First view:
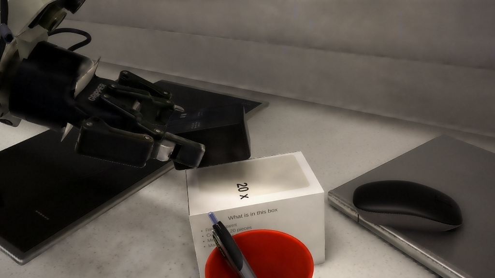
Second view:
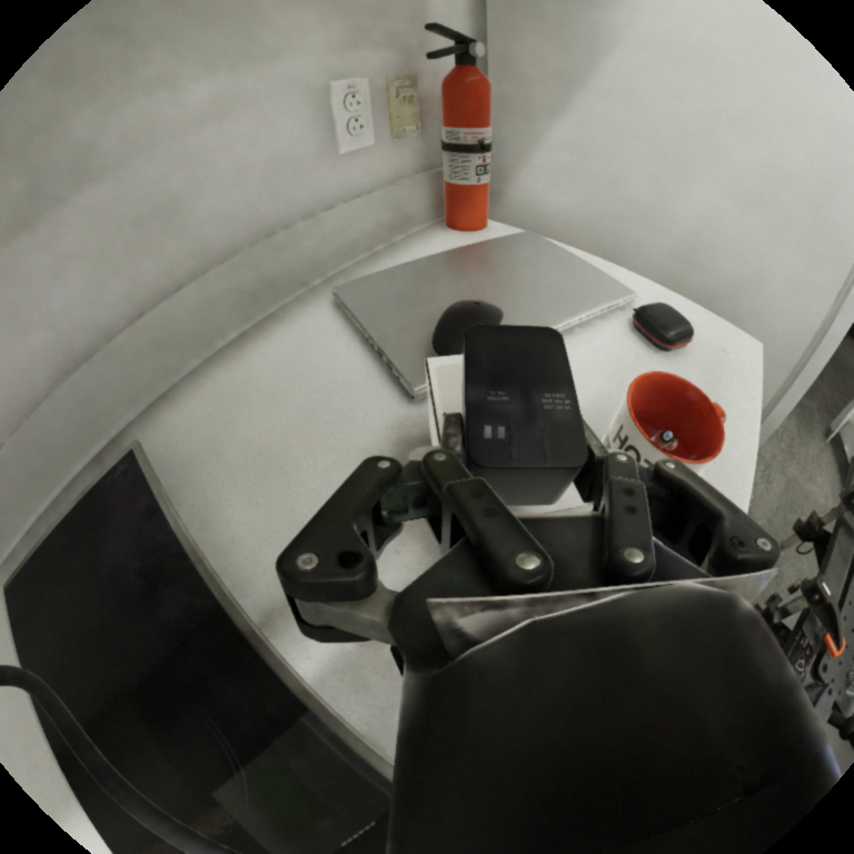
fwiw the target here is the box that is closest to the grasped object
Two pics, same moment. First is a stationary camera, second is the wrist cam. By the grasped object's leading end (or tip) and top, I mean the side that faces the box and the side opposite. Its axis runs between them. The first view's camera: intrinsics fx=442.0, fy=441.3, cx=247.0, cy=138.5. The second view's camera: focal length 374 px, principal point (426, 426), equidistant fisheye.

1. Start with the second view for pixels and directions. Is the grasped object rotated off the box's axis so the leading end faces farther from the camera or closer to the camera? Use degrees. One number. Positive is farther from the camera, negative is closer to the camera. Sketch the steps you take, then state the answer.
If it were straight, the grasped object would be seen about 37° from end-on
It's seen about 32° from end-on
Its top leans 37 - 32 = 5° closer to the camera, so its leading end points farther from the camera
Answer: 5
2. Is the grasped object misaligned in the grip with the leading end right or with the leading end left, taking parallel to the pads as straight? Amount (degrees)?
1 degree right
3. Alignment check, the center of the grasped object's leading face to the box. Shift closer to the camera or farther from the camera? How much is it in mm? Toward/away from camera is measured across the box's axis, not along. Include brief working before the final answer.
The second view: leading end at (509, 435), box at (503, 421)
The first view: leading end at (213, 153), box at (250, 179)
Let g be the gap along the axis, d the offset away from the second view's camera, and s the offset to the right in the second view
s ≈ 4.8 mm
In the second view it looks -6.3 mm out along the axis: 0.63 g + 0.78 d - 0.01 s = -6.3
In the first view it looks 29.4 mm out along the axis: 0.84 g - 0.15 d - 0.52 s = 29.4
Solving: g = 31.9 mm, d = -33.8 mm
Answer: 33.8 mm farther
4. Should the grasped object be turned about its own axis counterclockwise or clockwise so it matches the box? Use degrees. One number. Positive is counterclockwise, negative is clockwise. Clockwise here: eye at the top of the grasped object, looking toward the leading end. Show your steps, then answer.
Across its leading end, its midline runs from (462, 434) to (554, 435)
Matched to the box, that would run from (462, 441) to (553, 429)
So it's rolled about 10° clockwise
Answer: 10
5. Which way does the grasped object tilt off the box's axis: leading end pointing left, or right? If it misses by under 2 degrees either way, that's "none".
none
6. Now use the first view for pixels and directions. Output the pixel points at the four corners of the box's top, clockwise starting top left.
(184, 169), (300, 150), (325, 191), (188, 215)
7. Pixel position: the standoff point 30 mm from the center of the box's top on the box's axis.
(247, 154)
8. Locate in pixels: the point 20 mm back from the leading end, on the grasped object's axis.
(209, 136)
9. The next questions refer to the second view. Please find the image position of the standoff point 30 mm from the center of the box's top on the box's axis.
(509, 388)
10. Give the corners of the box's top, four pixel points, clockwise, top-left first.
(423, 357), (535, 347), (600, 503), (451, 529)
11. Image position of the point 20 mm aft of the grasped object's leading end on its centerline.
(515, 413)
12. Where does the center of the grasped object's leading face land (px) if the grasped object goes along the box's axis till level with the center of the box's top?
(501, 468)
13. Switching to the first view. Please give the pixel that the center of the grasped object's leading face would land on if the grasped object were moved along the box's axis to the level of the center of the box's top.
(217, 180)
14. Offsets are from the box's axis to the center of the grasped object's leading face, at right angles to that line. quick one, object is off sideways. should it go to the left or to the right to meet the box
to the right
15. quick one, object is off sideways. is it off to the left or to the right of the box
to the left
